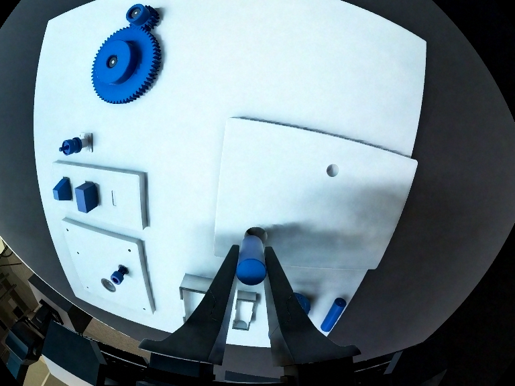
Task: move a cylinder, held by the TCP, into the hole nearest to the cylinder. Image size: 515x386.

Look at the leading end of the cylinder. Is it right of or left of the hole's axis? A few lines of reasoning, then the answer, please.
Leading end at (251, 245), hole at (255, 236)
Gap along the axis ≈ 4.1 mm
Pushed straight in, it lands at (252, 242)
Its miss has a component of 3.7 px left
Scale that way ≈ 1.34 px/mm
Offset = 3.7 / 1.34 = 2.8 mm
Final answer: left

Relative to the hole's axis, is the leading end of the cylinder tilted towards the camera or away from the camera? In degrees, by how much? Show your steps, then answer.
If it were straight, the cylinder would be seen about 34° from end-on
It's seen about 17° from end-on
Its back end leans 34 - 17 = 17° towards the camera, so its leading end points away from the camera
Final answer: 17° away

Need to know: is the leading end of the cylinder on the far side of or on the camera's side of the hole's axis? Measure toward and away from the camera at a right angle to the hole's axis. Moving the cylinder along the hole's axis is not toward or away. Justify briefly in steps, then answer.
Leading end at (251, 245), hole at (255, 236)
Gap along the axis ≈ 4.1 mm
Pushed straight in, it lands at (252, 242)
Its miss has a component of 5.5 px away from the camera
Scale that way ≈ 1.11 px/mm
Offset = 5.5 / 1.11 = 5.0 mm
Final answer: far side
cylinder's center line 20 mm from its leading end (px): (251, 254)
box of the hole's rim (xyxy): [244, 227, 267, 246]
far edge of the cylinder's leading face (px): (251, 255)
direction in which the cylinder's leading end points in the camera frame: [-0.02, -0.05, 1.00]
